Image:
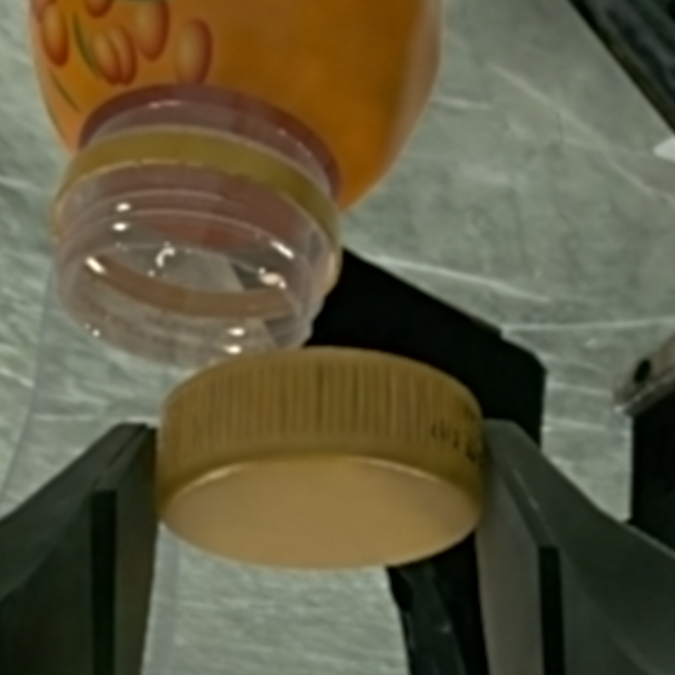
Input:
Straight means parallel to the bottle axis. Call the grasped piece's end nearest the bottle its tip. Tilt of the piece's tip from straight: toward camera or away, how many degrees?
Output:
Away, 2°
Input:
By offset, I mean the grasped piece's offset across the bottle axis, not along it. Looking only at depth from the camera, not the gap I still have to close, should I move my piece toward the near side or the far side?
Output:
Toward the far side.
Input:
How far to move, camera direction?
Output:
6 mm away from the camera.
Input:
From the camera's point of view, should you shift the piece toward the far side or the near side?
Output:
The far side
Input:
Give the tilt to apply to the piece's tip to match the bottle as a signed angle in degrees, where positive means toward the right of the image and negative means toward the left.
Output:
+5°
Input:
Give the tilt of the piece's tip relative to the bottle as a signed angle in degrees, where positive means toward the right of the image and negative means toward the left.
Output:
-5°
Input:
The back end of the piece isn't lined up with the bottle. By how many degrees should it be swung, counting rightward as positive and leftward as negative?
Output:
-5°
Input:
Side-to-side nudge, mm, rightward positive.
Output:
-20 mm
